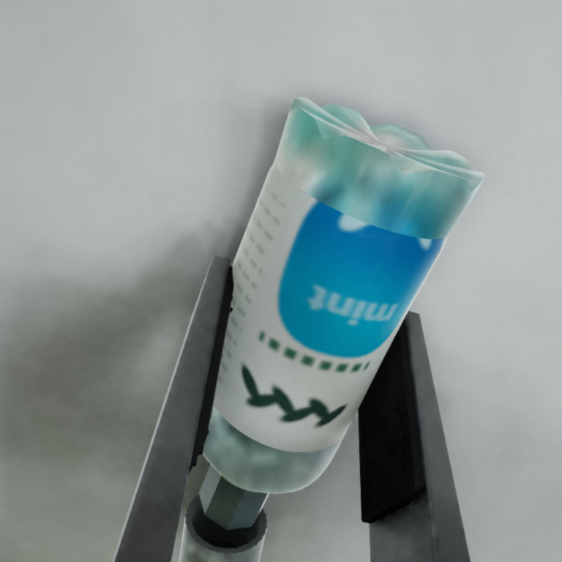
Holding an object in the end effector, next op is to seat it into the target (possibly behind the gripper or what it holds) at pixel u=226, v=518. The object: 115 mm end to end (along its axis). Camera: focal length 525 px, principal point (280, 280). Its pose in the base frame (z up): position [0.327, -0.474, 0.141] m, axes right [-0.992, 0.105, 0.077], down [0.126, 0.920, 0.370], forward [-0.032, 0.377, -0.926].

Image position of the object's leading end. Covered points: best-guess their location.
(230, 501)

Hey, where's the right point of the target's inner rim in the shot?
(261, 524)

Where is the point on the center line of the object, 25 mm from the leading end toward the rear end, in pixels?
(255, 442)

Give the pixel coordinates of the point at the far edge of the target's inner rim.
(231, 492)

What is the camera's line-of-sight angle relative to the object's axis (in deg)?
40.9 deg

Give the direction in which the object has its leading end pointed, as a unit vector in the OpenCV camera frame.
[-0.33, 0.84, 0.44]

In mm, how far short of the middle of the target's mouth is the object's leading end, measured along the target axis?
5 mm

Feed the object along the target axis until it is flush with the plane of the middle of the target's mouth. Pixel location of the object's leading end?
(228, 513)

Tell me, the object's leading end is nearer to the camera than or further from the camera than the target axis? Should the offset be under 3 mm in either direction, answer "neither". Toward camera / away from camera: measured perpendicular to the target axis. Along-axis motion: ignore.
neither

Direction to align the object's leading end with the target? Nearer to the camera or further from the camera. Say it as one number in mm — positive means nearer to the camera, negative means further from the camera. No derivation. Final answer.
2

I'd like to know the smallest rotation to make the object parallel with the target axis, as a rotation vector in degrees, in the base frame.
[6, -2, 9]

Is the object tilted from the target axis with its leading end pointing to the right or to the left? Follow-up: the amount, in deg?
left, 9.3 deg

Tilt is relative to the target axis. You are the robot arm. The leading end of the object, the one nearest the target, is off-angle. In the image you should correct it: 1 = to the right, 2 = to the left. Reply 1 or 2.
1

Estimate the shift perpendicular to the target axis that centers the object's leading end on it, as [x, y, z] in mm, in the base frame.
[0.4, -0.1, 1.9]

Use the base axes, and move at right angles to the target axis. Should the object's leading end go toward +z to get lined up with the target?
yes

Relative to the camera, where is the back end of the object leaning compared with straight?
Toward the camera
